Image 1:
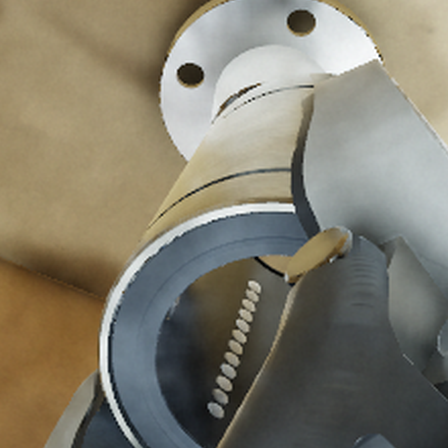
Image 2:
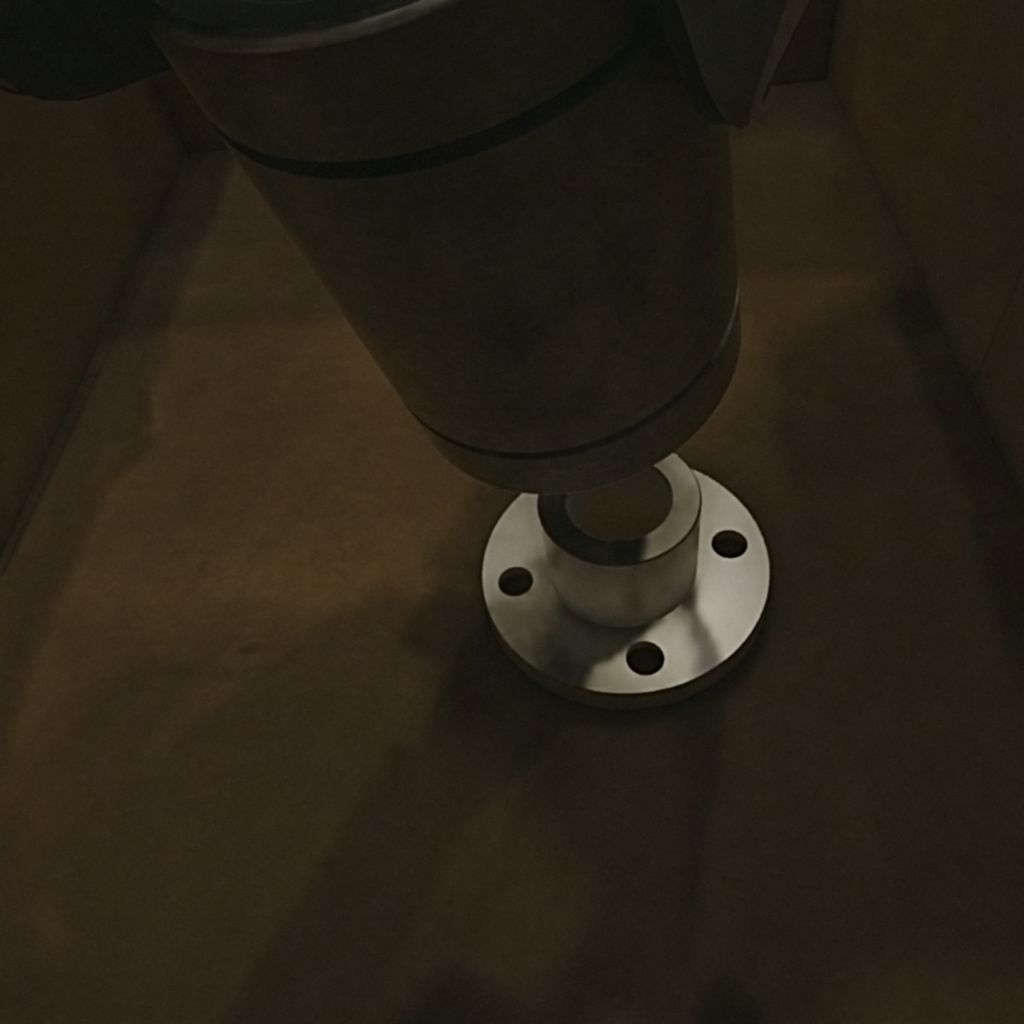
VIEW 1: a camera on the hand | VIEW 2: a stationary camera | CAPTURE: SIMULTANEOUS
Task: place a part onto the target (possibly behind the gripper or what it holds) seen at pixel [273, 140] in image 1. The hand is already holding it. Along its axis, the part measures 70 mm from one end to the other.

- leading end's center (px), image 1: (319, 198)
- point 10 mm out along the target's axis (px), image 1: (272, 162)
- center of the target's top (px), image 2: (617, 497)
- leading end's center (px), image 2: (568, 348)
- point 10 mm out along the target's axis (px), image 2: (615, 459)
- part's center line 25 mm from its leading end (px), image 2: (527, 230)
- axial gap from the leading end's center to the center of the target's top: 28.0 mm
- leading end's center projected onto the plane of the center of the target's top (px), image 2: (581, 467)
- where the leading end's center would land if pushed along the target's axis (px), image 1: (315, 131)
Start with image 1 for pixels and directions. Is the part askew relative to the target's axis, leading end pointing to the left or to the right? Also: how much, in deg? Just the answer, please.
right, 6°
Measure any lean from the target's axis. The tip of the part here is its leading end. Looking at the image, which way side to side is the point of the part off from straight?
Right
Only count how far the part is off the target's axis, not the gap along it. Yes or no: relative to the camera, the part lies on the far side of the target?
No
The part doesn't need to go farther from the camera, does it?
Yes, it does.
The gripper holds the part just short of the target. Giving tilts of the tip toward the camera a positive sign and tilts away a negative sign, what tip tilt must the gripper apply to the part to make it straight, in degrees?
+12°
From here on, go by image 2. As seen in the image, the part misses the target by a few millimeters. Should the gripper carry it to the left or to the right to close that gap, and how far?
To the right, 5.9 mm
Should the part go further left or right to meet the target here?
right
